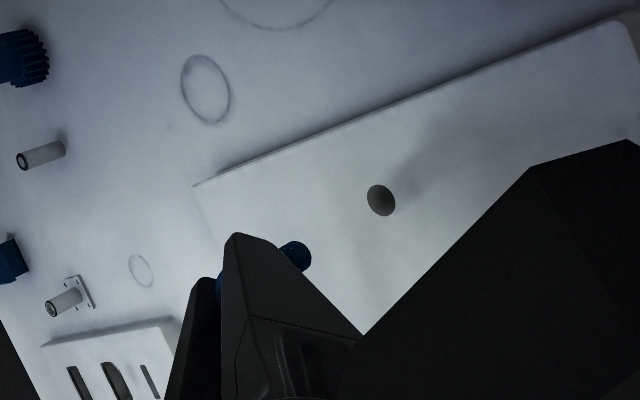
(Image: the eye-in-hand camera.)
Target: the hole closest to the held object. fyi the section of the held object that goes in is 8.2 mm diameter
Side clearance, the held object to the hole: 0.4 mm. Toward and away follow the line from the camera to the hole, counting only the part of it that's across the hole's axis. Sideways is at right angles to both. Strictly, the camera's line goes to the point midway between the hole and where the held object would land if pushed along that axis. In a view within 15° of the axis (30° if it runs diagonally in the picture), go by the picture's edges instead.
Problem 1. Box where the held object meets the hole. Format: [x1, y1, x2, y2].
[240, 110, 430, 300]
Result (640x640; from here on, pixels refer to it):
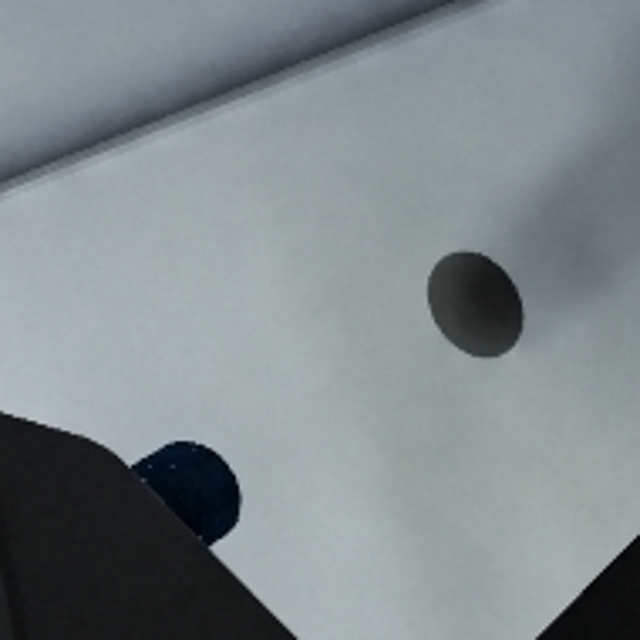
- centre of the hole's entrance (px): (473, 305)

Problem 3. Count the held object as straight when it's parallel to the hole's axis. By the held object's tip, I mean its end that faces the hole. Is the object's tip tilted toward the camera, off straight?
No.
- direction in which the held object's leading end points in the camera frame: [0.44, -0.23, 0.87]

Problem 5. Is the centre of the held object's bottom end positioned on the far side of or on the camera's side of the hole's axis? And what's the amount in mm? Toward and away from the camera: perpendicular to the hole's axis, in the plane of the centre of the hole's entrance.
10 mm to the far side

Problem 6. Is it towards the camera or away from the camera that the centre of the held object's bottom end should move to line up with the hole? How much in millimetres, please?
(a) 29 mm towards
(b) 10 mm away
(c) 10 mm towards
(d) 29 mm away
c
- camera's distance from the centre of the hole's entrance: 20.0 cm
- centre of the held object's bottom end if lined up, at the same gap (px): (267, 440)
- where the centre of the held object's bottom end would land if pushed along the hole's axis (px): (400, 356)
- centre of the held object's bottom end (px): (193, 491)
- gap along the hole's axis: 28 mm
